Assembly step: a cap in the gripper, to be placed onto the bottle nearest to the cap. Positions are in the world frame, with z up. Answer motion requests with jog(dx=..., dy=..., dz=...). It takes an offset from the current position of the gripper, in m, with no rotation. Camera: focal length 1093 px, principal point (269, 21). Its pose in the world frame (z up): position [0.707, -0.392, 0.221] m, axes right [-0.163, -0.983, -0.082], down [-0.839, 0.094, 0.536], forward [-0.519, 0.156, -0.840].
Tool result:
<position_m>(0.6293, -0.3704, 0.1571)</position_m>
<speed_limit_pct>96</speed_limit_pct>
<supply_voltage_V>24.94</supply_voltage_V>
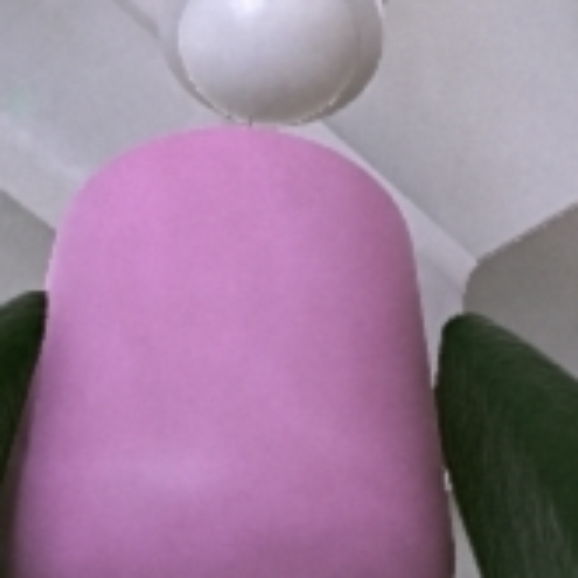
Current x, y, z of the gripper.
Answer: (0.6293, -0.3704, 0.1571)
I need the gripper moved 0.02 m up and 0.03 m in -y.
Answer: jog(dx=0.0000, dy=-0.0300, dz=0.0200)
